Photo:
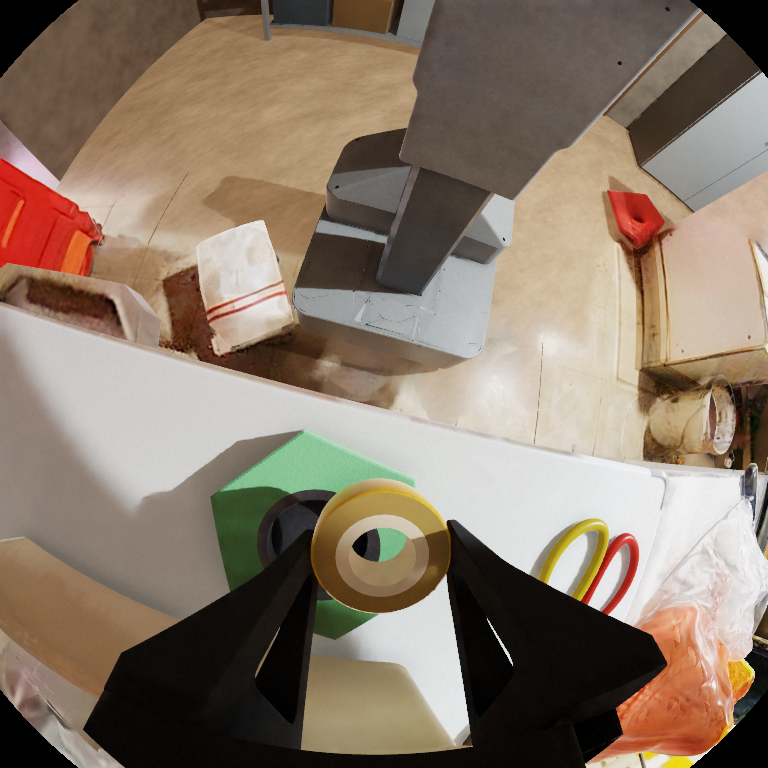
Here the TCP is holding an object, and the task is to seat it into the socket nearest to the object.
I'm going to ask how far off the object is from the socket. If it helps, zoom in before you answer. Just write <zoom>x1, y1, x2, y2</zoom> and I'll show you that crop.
<zoom>220, 280, 560, 620</zoom>
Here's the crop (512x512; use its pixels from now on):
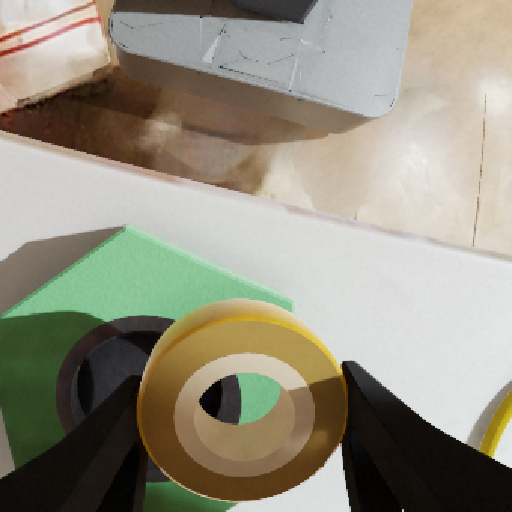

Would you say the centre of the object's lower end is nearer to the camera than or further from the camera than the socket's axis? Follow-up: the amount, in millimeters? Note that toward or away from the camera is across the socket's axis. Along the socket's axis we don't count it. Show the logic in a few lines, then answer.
Leading end at [238, 386], socket at [147, 404]
Gap along the axis ≈ 26.7 mm
Pushed straight in, it lands at [226, 354]
Its miss has a component of 44.8 px nearer to the camera
Scale that way ≈ 3.24 px/mm
Offset = 44.8 / 3.24 = 13.8 mm
So: nearer, 13.8 mm

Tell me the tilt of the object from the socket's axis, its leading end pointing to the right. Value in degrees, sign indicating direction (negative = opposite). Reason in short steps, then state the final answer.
Leading end at [238, 386]
10 mm back along its center line: [241, 402]
If it were straight, that would be at [244, 402]
The difference has a component of 2.5 px to the left
At about 4.69 px/mm, that's 2.5 / 4.69 = 0.5 mm
Its tail end leans asin(0.5 / 10) = 3° that way, so its leading end points to the right
So: 3

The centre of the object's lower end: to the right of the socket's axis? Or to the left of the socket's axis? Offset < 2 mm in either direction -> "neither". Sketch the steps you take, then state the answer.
Leading end at [238, 386], socket at [147, 404]
Gap along the axis ≈ 26.7 mm
Pushed straight in, it lands at [226, 354]
Its miss has a component of 82.7 px to the right
Scale that way ≈ 3.54 px/mm
Offset = 82.7 / 3.54 = 23.4 mm
So: right
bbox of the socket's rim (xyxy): [70, 330, 226, 470]
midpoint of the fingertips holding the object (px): [242, 390]
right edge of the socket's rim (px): [226, 398]
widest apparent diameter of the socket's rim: 157 px
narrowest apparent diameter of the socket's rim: 138 px
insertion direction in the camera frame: [-0.14, 0.09, 0.99]
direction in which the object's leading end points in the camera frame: [-0.09, 0.08, 0.99]
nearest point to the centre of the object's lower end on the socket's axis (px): [143, 445]
